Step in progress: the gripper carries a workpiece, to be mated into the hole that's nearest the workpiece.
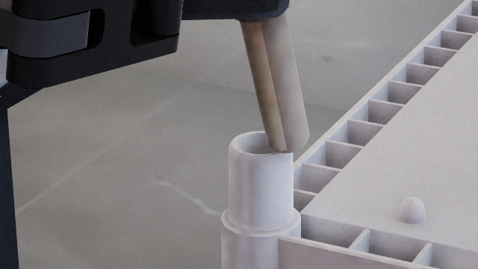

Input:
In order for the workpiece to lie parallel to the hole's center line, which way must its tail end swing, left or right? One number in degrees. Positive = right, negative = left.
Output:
10
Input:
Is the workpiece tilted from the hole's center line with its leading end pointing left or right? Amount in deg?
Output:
right, 10°
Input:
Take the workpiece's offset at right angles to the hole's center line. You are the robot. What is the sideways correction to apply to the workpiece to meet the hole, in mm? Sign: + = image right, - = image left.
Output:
-8.7 mm
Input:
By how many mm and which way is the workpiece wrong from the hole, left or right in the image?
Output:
8.7 mm right
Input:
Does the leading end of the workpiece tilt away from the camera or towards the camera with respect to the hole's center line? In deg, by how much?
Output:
away, 7°
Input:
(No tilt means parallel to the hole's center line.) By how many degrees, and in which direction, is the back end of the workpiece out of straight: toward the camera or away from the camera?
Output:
7°, toward the camera
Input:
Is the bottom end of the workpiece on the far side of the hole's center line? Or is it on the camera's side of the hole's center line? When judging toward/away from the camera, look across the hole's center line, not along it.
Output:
camera's side
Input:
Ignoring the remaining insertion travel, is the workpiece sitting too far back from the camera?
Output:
No.
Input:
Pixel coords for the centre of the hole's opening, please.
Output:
(260, 143)
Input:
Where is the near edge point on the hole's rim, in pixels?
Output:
(260, 153)
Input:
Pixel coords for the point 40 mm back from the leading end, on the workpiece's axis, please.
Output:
(265, 33)
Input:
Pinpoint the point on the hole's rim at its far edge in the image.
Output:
(261, 133)
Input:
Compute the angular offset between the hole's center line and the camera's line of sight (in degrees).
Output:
65°
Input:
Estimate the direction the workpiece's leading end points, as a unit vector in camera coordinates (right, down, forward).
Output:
[0.19, 0.84, 0.52]
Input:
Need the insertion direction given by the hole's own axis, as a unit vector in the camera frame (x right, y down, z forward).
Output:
[0.01, 0.91, 0.42]
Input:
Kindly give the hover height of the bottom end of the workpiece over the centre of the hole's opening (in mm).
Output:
2.1 mm
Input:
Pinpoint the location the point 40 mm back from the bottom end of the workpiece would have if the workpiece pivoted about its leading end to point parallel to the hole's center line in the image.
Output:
(289, 24)
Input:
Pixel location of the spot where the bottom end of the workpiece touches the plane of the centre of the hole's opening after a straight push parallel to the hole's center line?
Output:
(288, 151)
